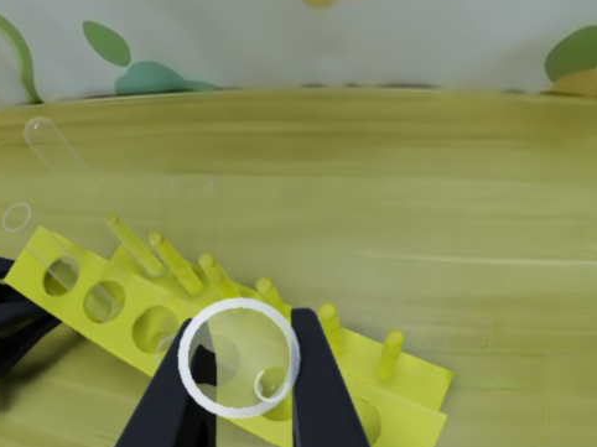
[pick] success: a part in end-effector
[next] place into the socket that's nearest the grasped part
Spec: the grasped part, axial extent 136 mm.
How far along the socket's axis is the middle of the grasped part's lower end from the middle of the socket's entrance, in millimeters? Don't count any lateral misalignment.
Can't tell exactly from nearly end-on: about 5 to 26 mm. A look from the side would help.
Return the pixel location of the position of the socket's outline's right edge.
[308, 391]
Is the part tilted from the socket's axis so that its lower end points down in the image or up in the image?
up
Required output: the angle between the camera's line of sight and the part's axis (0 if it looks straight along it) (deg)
2.2°
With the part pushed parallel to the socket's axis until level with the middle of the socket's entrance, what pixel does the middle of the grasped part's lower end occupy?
[276, 388]
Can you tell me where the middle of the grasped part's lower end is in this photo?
[272, 384]
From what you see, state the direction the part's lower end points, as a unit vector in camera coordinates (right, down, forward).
[0.13, 0.35, 0.93]
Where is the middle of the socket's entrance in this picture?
[280, 393]
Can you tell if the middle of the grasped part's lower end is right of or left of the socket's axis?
left
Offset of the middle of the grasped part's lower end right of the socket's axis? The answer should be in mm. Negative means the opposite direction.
-1.6
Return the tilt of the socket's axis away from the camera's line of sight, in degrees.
13.0°
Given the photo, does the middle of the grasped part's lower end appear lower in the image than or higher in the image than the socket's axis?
higher
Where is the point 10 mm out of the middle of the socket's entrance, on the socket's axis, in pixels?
[276, 389]
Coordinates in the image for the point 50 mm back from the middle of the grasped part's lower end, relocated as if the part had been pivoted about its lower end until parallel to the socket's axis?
[245, 351]
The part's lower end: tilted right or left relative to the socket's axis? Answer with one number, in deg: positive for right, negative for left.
-6.7
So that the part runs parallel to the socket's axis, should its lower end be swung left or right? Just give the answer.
right
